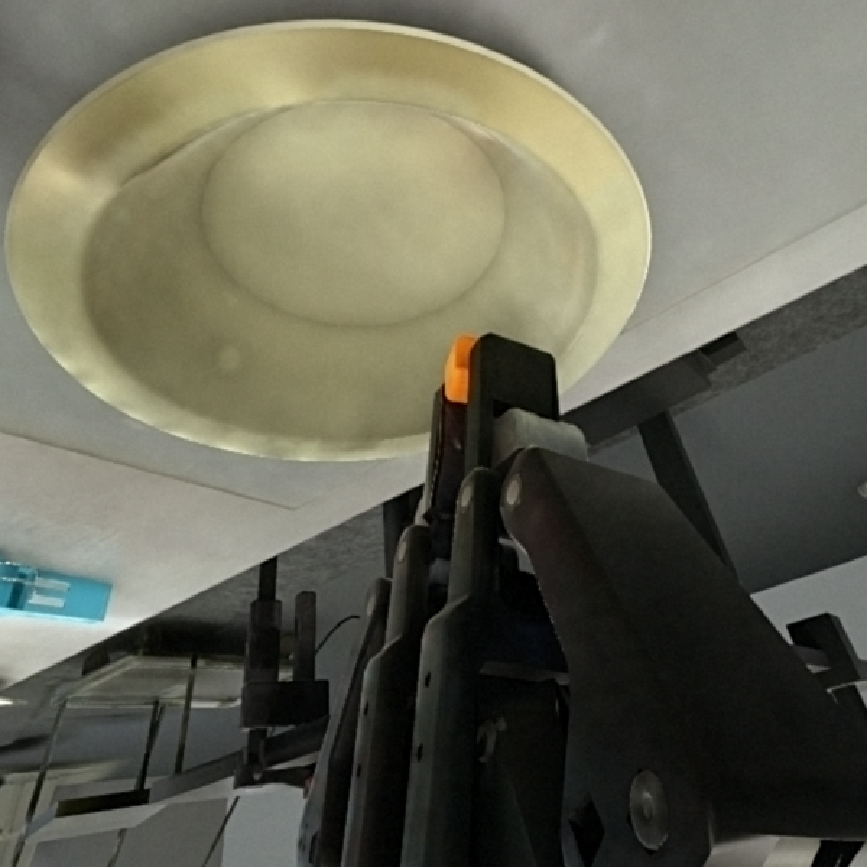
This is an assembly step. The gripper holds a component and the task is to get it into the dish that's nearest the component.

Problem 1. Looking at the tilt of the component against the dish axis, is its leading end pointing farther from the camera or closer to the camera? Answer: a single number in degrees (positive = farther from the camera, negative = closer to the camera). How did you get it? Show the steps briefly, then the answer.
If it were straight, the component would be seen about 54° from end-on
It's seen about 55° from end-on
Its tail end leans 55 - 54 = 1° farther from the camera, so its leading end points closer to the camera
Answer: -1
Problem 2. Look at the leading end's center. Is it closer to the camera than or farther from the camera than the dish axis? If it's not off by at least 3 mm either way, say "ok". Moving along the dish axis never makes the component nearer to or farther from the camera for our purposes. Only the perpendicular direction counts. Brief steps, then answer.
Leading end at (486, 353), dish at (367, 319)
Gap along the axis ≈ 12.7 mm
Pushed straight in, it lands at (479, 317)
Its miss has a component of 11.2 px farther from the camera
Scale that way ≈ 2.32 px/mm
Offset = 11.2 / 2.32 = 4.8 mm
Answer: farther
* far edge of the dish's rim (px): (394, 436)
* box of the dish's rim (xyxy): [87, 102, 600, 440]
